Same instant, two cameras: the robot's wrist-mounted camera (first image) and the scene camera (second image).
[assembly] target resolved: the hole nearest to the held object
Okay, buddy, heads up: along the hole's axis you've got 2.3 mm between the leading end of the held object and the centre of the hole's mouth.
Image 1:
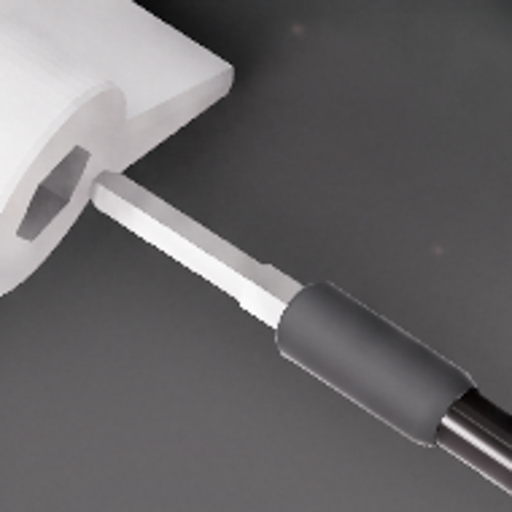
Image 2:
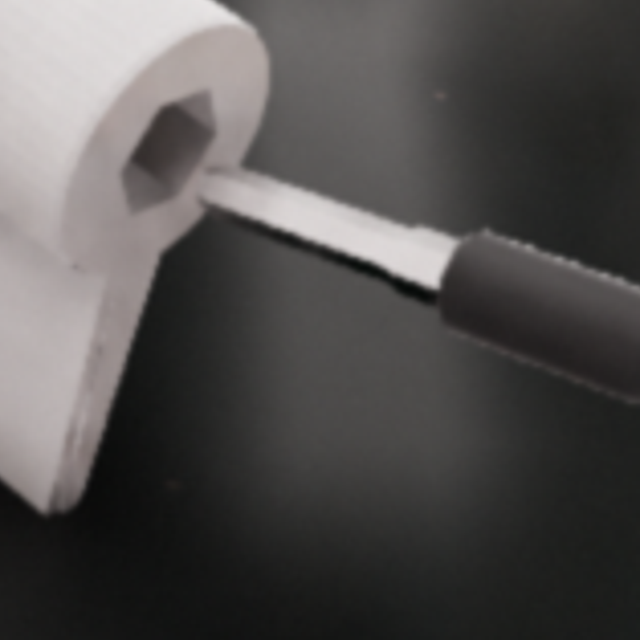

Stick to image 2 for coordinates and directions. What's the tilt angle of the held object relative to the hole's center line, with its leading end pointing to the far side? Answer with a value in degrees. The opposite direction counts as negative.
4

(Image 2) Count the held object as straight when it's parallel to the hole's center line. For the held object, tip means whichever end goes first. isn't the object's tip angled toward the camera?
no

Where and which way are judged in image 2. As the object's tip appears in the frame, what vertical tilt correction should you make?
Tip tilted up

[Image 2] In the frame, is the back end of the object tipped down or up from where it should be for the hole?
up

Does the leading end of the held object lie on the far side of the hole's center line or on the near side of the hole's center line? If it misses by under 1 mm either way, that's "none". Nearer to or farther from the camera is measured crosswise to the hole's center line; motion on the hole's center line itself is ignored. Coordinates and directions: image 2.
Far side
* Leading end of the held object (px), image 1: [99, 183]
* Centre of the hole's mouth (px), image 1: [53, 193]
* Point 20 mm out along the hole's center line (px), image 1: [271, 328]
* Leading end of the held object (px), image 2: [205, 184]
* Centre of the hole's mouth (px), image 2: [169, 152]
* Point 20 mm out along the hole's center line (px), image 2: [390, 312]
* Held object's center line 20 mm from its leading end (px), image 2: [453, 278]
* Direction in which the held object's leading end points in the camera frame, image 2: [-0.87, -0.33, 0.36]
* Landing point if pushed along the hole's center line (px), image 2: [181, 167]
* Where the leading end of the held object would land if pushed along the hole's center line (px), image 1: [73, 168]
